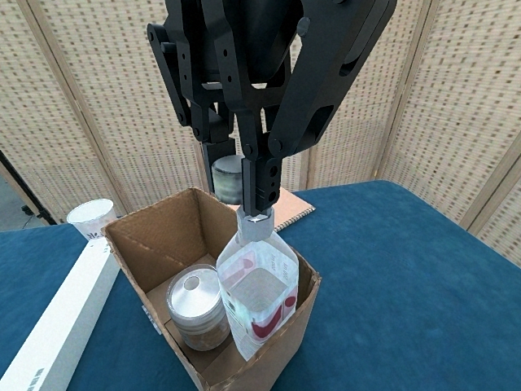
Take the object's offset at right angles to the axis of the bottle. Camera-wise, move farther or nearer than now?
Nearer

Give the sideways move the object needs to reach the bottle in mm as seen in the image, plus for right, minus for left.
+10.0 mm

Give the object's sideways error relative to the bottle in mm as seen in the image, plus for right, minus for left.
-10.0 mm
